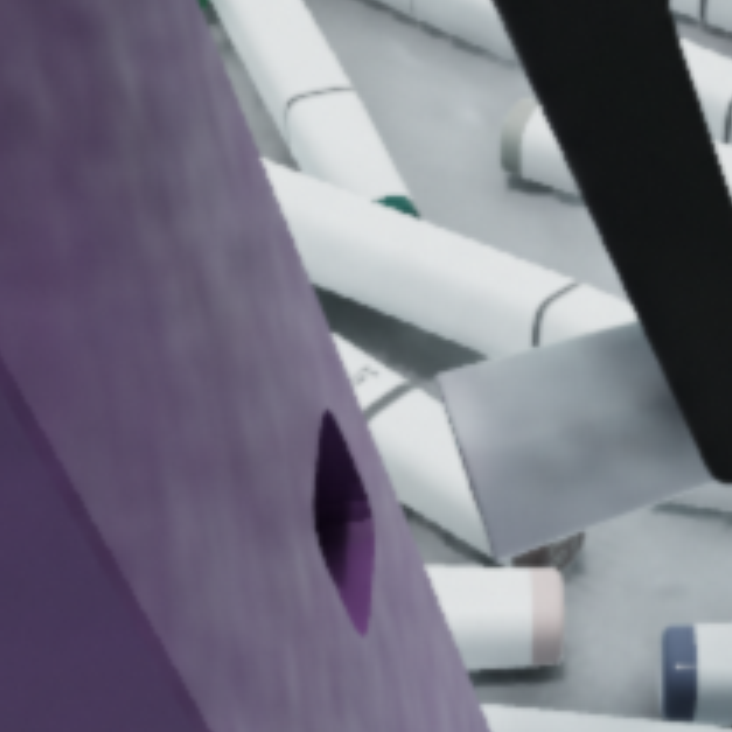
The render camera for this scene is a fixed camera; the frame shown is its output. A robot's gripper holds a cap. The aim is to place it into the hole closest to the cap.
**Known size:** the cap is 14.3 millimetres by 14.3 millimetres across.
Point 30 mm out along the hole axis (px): [685, 469]
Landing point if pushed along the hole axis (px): [349, 487]

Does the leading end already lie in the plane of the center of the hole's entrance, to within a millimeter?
No

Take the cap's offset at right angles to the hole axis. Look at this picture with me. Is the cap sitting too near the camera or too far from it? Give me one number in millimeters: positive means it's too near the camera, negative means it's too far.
-3 mm

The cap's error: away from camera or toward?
Away from the camera.
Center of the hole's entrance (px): [345, 523]
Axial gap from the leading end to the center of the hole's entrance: 10 mm
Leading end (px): [464, 469]

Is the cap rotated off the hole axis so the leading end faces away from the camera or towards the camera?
Towards

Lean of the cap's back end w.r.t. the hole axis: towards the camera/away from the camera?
Away
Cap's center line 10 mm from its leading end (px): [572, 434]
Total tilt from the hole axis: 15°
